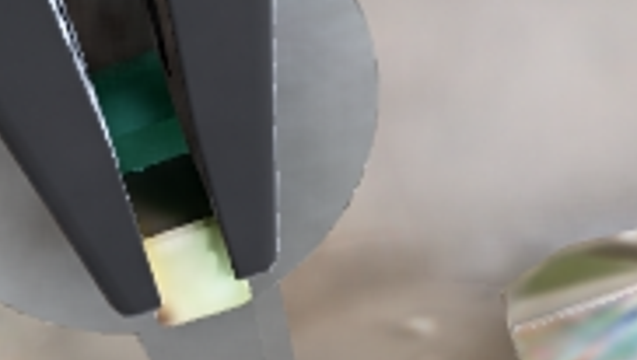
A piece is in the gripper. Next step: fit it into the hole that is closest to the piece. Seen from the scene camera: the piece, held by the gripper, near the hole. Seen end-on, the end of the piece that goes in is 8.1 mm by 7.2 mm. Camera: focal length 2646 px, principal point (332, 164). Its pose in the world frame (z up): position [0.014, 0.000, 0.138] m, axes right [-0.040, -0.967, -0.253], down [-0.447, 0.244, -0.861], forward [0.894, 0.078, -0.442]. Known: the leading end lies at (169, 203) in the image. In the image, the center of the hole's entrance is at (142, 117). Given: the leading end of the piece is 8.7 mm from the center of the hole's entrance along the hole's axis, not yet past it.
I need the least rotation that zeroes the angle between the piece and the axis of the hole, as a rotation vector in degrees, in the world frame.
[0, 1, 1]
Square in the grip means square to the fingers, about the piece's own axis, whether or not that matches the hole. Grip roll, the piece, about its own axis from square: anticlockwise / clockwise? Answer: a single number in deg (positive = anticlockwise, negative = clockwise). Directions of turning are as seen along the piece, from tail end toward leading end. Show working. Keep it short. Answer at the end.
Across its leading end, its midline runs from (131, 216) to (207, 190)
Square in the fingers, that would run from (131, 216) to (207, 191)
So it's rolled about 1° anticlockwise
Answer: 1
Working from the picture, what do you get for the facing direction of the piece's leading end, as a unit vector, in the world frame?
[0.98, 0.17, 0.02]
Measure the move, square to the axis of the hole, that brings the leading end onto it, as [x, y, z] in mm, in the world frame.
[0.1, -0.4, 4.0]
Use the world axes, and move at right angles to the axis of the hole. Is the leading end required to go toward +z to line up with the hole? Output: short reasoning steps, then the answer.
Move to the right ≈ 0.7 mm, along [0.19, -0.98, 0.07]
Move away from the viewer ≈ -4.0 mm, along [0.01, -0.07, -1.00]
z: 0.7 × 0.07 + -4.0 × -1.0 = 4.0 mm
Answer: Yes
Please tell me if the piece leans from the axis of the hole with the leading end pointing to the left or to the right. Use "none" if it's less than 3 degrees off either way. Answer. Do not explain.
none
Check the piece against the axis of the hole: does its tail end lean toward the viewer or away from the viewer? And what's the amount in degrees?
Away, 1 degree
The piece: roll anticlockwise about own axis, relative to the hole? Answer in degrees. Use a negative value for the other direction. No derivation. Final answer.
0
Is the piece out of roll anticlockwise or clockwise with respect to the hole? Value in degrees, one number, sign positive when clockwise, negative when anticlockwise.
0
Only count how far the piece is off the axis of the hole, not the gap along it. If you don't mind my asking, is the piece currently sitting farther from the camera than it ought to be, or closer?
farther
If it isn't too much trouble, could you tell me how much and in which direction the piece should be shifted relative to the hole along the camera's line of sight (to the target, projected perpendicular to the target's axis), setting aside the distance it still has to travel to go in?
4.0 mm toward the camera
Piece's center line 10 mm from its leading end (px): (189, 259)
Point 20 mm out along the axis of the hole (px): (184, 217)
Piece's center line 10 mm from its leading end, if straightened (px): (191, 256)
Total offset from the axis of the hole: 4.0 mm
